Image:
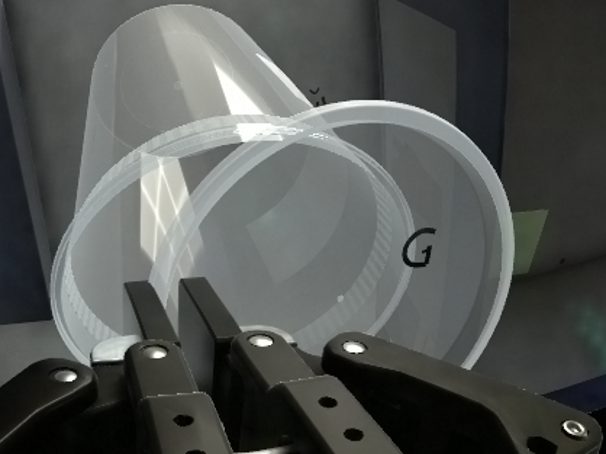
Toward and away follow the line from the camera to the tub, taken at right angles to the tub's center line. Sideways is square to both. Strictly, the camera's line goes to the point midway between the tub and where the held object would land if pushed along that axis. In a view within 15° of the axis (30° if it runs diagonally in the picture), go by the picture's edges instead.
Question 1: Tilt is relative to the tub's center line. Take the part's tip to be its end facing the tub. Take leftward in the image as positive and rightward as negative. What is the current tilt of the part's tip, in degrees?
8.7°
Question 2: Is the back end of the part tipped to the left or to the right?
right
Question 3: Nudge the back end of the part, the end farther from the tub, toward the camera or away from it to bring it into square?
Away from it
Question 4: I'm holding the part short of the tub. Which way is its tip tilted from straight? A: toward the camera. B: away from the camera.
B
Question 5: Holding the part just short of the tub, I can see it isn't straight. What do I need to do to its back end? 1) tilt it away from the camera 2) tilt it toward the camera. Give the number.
1
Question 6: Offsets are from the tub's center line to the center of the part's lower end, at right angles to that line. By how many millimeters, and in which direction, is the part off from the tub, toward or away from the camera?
1.6 mm toward the camera
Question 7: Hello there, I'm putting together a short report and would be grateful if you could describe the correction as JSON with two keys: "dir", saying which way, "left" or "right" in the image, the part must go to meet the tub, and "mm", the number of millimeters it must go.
{"dir": "left", "mm": 28.1}
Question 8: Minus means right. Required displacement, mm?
28.1 mm
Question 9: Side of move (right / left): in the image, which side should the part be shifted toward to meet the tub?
Left
